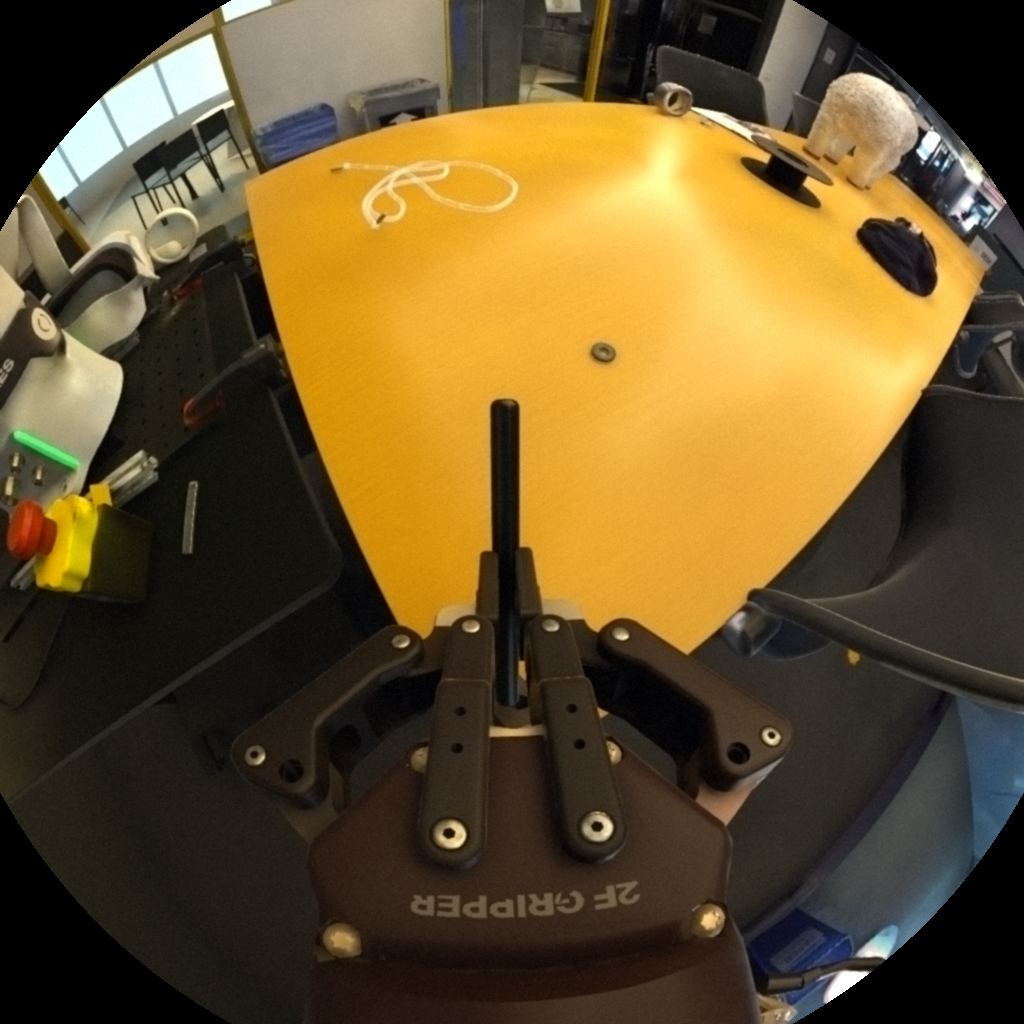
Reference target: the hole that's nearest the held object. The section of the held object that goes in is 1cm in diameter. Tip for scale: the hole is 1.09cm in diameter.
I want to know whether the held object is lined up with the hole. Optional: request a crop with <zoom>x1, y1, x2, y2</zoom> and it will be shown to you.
<zoom>440, 630, 560, 750</zoom>
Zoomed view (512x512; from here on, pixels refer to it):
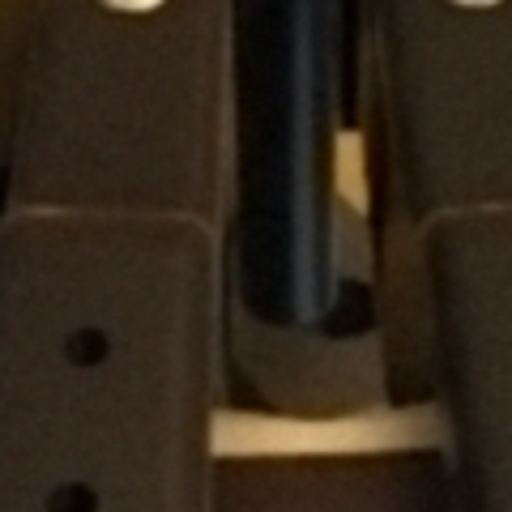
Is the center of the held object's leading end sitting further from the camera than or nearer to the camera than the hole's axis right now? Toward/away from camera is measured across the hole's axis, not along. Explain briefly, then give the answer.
Leading end at [286, 308], hole at [337, 307]
Gap along the axis ≈ 6.6 mm
Pushed straight in, it lands at [286, 355]
Its miss has a component of 48.4 px nearer to the camera
Scale that way ≈ 6.01 px/mm
Offset = 48.4 / 6.01 = 8.1 mm
So: nearer
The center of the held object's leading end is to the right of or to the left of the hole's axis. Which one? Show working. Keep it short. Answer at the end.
Leading end at [286, 308], hole at [337, 307]
Gap along the axis ≈ 6.6 mm
Pushed straight in, it lands at [286, 355]
Its miss has a component of 49.9 px to the left
Scale that way ≈ 9.54 px/mm
Offset = 49.9 / 9.54 = 5.2 mm
So: left
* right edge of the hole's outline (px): [388, 307]
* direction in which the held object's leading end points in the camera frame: [0.00, 0.97, 0.23]
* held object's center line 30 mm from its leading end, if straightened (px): [285, 65]
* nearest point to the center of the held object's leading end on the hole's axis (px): [337, 260]
